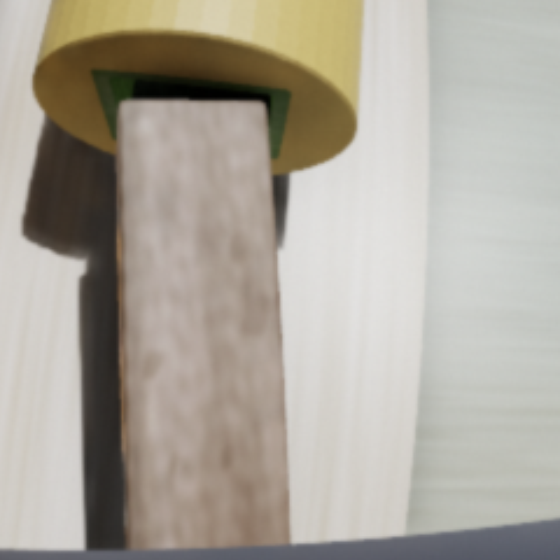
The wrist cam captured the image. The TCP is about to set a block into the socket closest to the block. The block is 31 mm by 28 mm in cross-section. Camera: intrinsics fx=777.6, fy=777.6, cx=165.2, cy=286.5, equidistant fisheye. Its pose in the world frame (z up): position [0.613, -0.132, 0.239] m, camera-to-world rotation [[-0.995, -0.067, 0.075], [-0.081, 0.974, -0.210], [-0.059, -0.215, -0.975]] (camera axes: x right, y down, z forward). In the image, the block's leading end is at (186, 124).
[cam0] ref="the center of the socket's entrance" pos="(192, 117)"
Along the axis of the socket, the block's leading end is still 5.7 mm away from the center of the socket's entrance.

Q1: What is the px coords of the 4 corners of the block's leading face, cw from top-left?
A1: (117, 98), (266, 99), (244, 147), (115, 147)
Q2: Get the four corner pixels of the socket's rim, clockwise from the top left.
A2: (108, 77), (274, 95), (265, 153), (124, 136)
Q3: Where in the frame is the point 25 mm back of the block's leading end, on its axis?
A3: (191, 232)
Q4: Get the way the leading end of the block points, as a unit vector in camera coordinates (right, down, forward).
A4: [-0.03, -0.98, 0.19]
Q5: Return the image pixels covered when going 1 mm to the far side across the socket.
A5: 1.7
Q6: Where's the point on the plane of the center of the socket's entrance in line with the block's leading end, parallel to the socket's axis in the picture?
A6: (189, 102)
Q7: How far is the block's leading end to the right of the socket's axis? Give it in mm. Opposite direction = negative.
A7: -1
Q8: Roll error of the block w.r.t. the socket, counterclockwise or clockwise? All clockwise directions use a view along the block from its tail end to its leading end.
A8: Clockwise
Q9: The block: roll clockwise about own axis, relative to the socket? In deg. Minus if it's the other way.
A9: +8
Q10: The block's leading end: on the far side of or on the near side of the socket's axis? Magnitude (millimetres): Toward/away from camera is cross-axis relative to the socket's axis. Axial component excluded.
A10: 8 mm to the near side
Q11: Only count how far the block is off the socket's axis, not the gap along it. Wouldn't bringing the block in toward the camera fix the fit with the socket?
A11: No
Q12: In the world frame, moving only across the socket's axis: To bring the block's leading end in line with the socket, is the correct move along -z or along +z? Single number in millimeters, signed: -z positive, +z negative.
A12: +8
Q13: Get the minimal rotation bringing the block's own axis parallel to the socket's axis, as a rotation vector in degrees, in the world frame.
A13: [2, 0, -10]
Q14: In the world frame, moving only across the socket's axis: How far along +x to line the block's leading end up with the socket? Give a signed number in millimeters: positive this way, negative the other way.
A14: 0
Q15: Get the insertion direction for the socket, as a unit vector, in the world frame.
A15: [-0.07, -1.00, 0.00]
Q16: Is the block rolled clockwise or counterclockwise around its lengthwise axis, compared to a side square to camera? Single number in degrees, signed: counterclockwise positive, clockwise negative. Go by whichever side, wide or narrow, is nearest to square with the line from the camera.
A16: -7
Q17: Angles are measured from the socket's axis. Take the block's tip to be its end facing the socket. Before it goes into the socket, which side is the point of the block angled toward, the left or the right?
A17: It's angled toward the left.
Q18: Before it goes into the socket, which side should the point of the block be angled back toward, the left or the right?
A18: It should be angled back toward the right.
